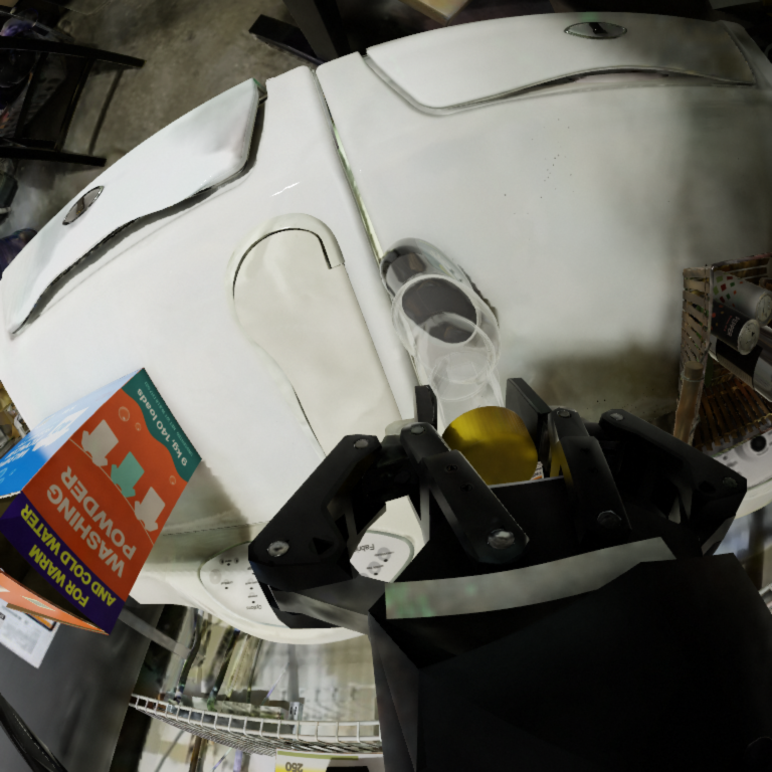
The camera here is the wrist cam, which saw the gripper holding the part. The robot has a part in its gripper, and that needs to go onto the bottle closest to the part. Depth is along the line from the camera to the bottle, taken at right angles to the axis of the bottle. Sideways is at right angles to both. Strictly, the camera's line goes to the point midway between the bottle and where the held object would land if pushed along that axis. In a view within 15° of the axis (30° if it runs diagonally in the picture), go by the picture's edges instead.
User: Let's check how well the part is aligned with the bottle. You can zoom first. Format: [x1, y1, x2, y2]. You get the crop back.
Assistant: [380, 310, 560, 490]
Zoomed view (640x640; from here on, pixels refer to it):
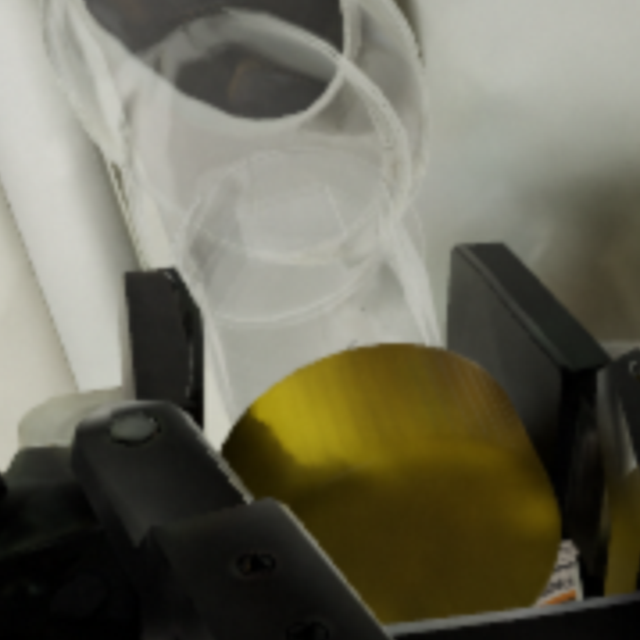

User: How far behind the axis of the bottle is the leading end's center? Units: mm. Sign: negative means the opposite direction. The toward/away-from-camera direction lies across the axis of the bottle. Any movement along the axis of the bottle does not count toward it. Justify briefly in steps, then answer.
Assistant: Leading end at [367, 474], bottle at [323, 344]
Gap along the axis ≈ 17.4 mm
Pushed straight on, it lands at [339, 385]
Its miss has a component of 44.0 px away from the viewer
Scale that way ≈ 6.98 px/mm
Offset = 44.0 / 6.98 = 6.3 mm
=> 6.3

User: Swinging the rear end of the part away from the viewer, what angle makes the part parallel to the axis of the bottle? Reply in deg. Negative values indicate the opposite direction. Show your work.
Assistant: Leading end at [367, 474]
10 mm back along its center line: [389, 535]
If it were straight, that would be at [386, 533]
The difference has a component of 3.0 px away from the viewer
At about 7.15 px/mm, that's 3.0 / 7.15 = 0.4 mm
Its rear end leans asin(0.4 / 10) = 2° that way, so its leading end points toward the viewer
=> -2
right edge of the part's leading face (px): [517, 420]
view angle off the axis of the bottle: 34°
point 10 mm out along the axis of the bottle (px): [338, 392]
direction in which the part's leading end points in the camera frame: [-0.02, -0.51, 0.86]
